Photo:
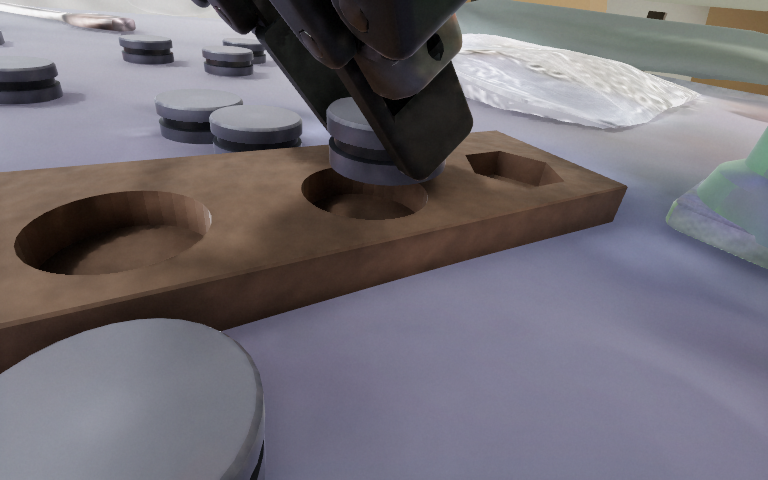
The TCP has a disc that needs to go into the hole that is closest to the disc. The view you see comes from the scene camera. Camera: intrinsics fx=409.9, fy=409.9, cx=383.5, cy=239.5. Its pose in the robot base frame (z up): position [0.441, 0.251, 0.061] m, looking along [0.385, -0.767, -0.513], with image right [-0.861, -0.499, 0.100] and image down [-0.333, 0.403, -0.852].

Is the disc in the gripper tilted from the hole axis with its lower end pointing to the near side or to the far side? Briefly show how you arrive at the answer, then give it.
If it were straight, the disc would be seen about 70° from end-on
It's seen about 67° from end-on
Its top leans 70 - 67 = 3° to the near side, so its lower end points to the far side
=> far side

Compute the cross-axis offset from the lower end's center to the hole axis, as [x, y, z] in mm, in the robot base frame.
[-0.1, 11.4, 0.0]

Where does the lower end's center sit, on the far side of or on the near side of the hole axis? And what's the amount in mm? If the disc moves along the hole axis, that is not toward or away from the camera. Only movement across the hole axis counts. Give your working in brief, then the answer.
Lower end at (387, 163), hole at (365, 189)
Gap along the axis ≈ 4.4 mm
Pushed straight in, it lands at (385, 177)
Its miss has a component of 13.9 px to the far side
Scale that way ≈ 1.38 px/mm
Offset = 13.9 / 1.38 = 10.1 mm
=> 10.1 mm to the far side

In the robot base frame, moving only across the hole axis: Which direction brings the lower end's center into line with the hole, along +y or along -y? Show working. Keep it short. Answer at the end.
Move right ≈ -5.4 mm, along [-0.88, -0.48, 0.00]
Move to the far side ≈ -10.1 mm, along [0.48, -0.88, 0.00]
y: -5.4 × -0.48 + -10.1 × -0.88 = 11.5 mm
=> +y

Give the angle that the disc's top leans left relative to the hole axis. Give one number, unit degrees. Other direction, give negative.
4
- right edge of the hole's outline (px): (428, 195)
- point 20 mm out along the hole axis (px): (371, 116)
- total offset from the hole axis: 11.4 mm
